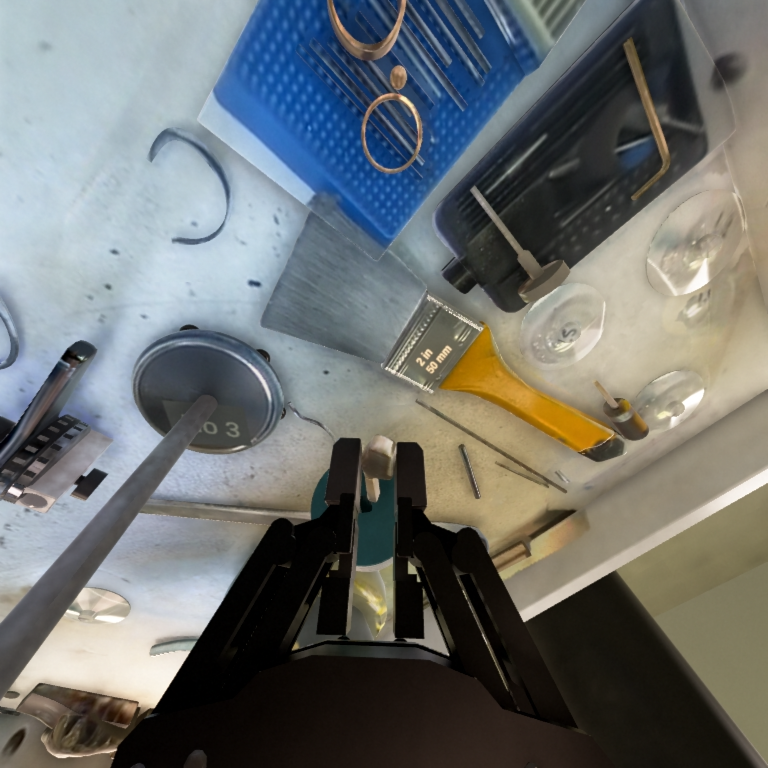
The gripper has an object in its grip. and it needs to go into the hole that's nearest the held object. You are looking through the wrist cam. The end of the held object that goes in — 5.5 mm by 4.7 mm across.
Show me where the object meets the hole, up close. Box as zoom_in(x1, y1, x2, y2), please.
zoom_in(330, 450, 430, 550)
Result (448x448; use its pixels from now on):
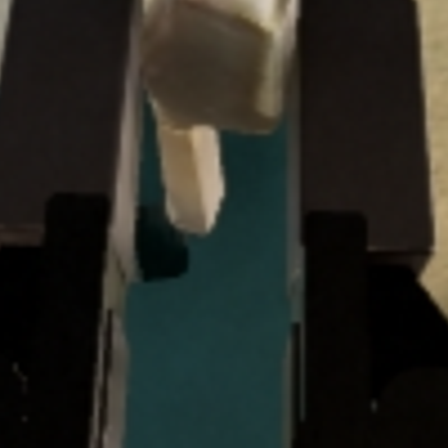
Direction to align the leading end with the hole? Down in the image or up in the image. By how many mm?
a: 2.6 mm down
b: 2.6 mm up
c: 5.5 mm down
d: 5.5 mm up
a
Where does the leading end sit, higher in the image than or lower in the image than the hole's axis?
higher
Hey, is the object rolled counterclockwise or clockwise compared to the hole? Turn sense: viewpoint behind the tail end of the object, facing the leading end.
clockwise
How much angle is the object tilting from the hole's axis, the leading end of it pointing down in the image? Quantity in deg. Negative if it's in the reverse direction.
-1
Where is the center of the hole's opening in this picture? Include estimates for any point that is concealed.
(154, 241)
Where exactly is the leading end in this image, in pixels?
(196, 207)
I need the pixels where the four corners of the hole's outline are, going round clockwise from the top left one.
(118, 207), (183, 199), (191, 275), (124, 284)
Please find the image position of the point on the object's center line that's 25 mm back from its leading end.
(188, 137)
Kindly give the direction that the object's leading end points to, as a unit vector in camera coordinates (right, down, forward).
[0.00, 0.56, 0.83]
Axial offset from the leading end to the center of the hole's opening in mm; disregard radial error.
Unclear from nearly end-on: about 0 to 10 mm. A look from the side would settle it.
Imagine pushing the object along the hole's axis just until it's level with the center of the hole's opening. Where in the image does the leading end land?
(197, 216)
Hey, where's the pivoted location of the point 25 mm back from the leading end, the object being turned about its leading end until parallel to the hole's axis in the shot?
(188, 133)
